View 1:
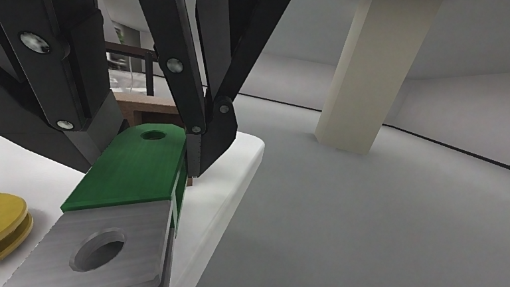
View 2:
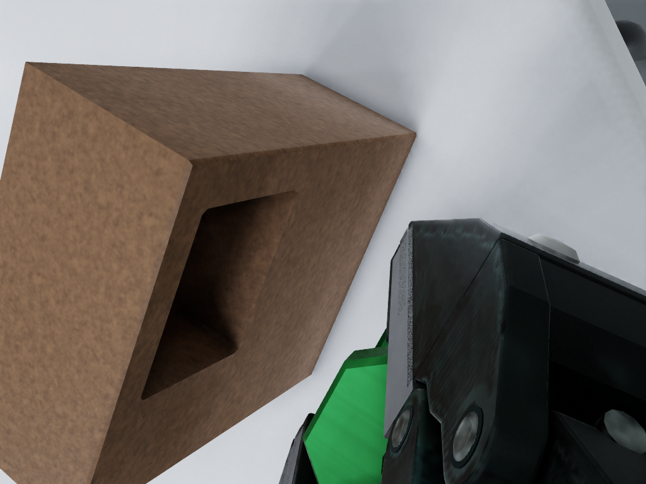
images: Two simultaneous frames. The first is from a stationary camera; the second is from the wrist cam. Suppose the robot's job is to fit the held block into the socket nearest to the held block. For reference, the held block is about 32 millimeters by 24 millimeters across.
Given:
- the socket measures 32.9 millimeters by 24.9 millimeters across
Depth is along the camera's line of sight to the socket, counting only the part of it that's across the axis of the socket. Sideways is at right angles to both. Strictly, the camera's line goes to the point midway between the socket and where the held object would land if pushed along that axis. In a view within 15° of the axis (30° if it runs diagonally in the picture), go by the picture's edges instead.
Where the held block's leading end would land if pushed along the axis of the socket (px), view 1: (165, 128)
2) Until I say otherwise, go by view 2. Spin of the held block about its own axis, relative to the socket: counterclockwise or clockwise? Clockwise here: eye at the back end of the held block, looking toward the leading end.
Counterclockwise
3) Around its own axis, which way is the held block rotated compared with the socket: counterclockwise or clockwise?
Counterclockwise
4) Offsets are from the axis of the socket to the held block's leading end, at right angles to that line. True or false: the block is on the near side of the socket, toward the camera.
True
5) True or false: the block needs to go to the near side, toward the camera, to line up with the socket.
False
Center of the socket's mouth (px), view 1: (161, 128)
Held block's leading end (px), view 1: (162, 141)
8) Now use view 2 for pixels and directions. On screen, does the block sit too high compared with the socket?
Yes
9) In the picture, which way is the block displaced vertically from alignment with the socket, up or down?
Up
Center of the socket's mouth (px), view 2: (222, 291)
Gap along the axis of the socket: 25 mm
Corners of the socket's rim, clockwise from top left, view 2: (203, 209), (300, 188), (237, 351), (139, 402)
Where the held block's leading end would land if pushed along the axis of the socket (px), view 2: (226, 277)
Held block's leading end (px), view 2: (357, 363)
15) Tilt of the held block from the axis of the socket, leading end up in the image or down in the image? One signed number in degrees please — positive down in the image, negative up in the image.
-1
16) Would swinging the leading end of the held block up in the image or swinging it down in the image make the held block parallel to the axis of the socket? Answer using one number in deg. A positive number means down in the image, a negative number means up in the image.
+1
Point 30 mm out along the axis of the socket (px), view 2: (383, 399)
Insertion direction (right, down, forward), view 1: [-0.39, -0.40, 0.83]
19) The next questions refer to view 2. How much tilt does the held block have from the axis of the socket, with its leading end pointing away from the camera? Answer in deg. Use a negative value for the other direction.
-7
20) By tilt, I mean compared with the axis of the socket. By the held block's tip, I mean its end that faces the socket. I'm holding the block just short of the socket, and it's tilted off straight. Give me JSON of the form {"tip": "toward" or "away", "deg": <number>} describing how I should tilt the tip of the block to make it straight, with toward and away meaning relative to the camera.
{"tip": "away", "deg": 7}
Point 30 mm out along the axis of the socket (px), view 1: (156, 145)
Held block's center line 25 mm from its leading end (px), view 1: (153, 164)
